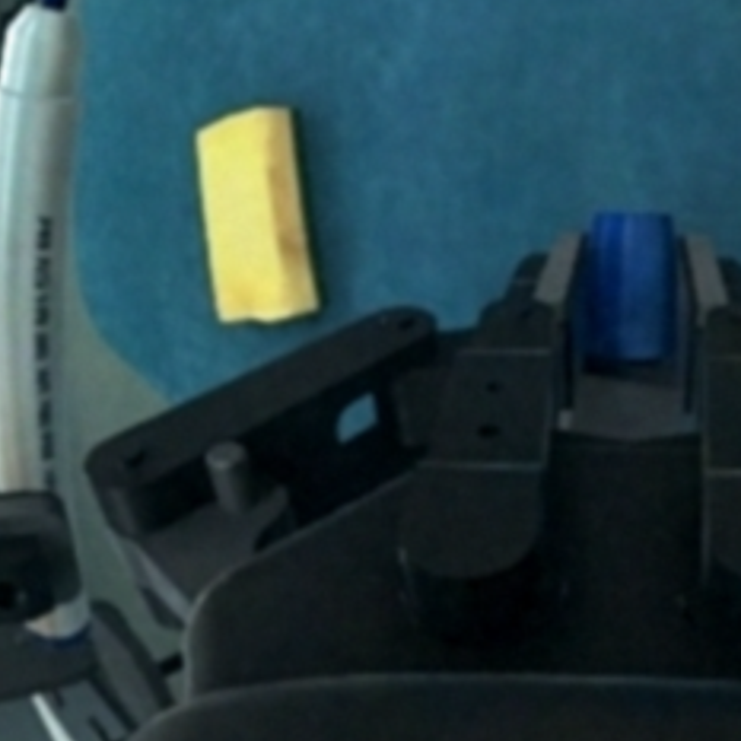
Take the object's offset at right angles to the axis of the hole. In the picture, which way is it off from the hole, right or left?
right

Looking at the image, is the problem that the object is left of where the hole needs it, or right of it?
It's right of it.

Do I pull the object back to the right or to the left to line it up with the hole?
left

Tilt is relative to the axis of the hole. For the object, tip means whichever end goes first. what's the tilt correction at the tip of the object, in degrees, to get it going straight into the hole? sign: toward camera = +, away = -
-14°

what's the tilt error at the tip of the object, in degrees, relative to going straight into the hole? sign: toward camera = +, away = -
+14°

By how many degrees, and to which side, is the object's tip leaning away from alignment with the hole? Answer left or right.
13 degrees, right

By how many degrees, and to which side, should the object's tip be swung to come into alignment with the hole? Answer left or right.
13 degrees, left

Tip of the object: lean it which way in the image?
Left

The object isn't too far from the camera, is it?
No, it isn't.

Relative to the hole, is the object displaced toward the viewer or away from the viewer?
Toward the viewer

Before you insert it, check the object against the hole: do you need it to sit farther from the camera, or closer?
Farther
